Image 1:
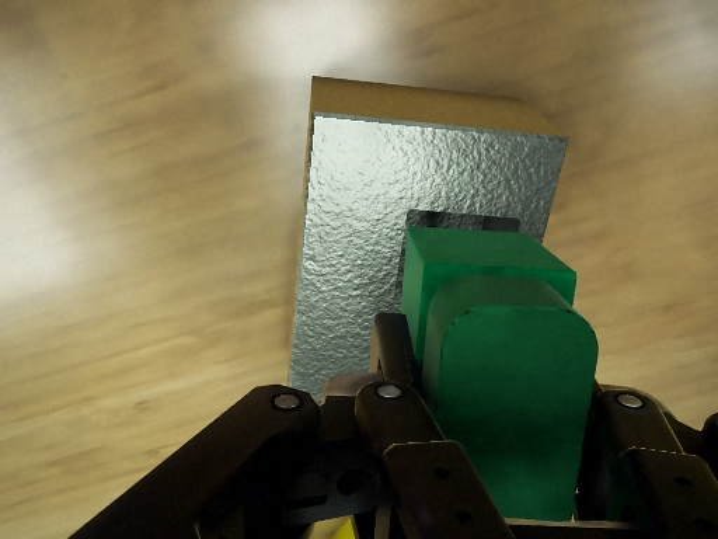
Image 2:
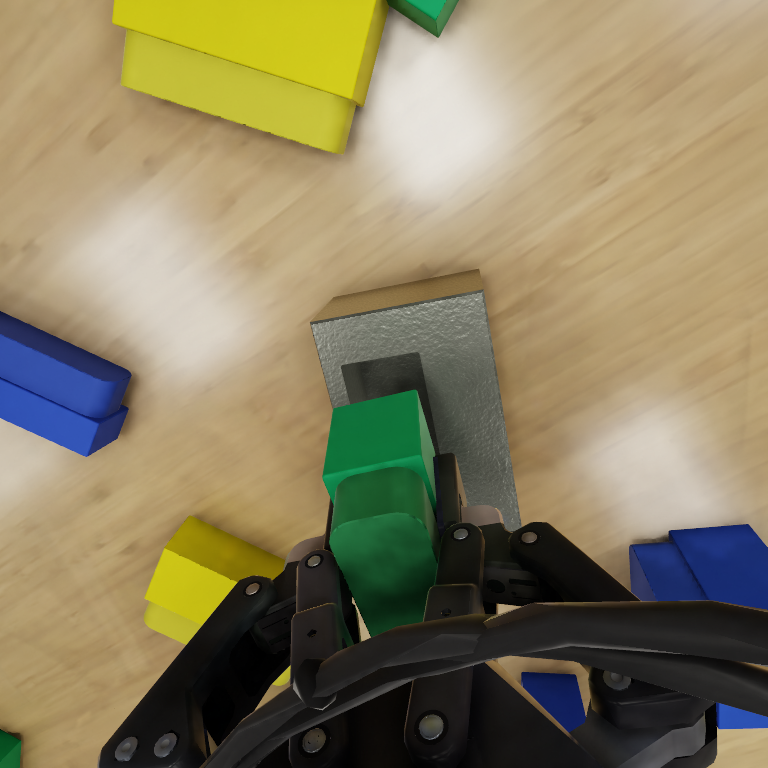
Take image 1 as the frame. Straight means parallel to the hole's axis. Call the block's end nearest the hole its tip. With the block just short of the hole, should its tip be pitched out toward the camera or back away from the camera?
Out toward the camera
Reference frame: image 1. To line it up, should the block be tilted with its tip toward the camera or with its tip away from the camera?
Tilt it 12° with its tip toward the camera.
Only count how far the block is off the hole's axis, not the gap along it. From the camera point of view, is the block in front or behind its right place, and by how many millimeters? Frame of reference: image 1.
In front, 5 mm
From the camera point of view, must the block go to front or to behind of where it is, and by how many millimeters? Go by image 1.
To behind, 5 mm
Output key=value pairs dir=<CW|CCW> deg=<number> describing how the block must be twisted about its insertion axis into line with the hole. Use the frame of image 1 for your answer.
dir=CW deg=3
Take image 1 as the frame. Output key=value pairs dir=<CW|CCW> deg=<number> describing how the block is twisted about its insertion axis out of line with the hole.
dir=CCW deg=3
